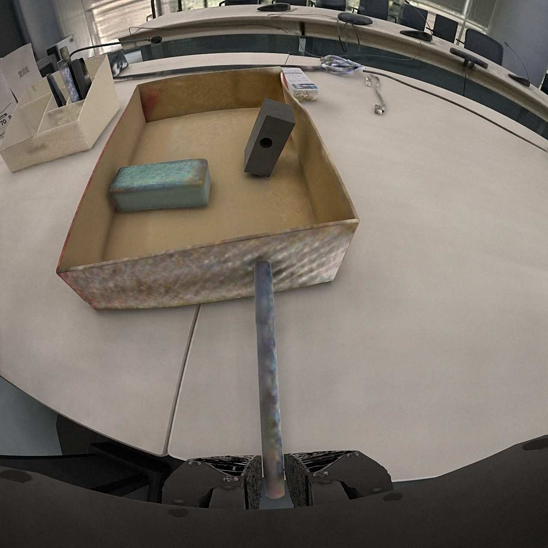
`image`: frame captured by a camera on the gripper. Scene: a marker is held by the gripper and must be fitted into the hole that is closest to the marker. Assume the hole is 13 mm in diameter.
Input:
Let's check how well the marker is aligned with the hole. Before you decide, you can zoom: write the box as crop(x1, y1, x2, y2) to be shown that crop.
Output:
crop(130, 110, 360, 340)
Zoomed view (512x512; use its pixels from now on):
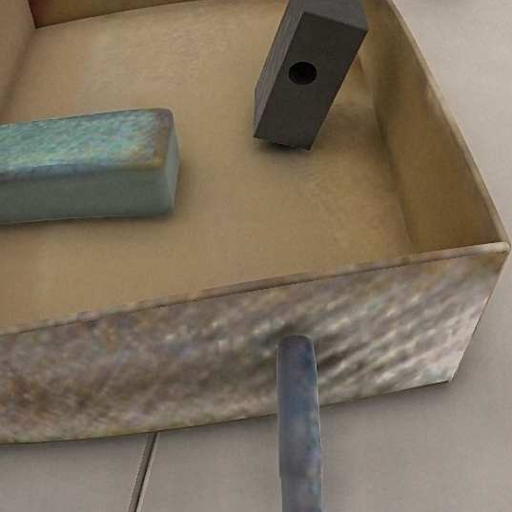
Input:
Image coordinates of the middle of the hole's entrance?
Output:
[302, 73]
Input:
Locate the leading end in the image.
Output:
[295, 341]
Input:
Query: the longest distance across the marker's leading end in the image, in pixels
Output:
35
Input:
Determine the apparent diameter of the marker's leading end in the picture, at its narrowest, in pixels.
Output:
19
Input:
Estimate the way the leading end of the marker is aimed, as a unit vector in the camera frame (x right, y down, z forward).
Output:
[-0.06, -0.86, 0.51]
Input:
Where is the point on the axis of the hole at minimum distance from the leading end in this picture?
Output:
[320, 333]
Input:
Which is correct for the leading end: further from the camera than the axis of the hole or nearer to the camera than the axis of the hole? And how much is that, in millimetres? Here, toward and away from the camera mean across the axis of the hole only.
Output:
4 mm further
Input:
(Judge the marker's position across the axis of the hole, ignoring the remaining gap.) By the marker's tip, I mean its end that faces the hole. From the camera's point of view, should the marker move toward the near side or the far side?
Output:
Toward the near side.
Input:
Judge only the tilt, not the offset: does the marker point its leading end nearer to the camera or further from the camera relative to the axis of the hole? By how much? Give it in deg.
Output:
0.4 deg further
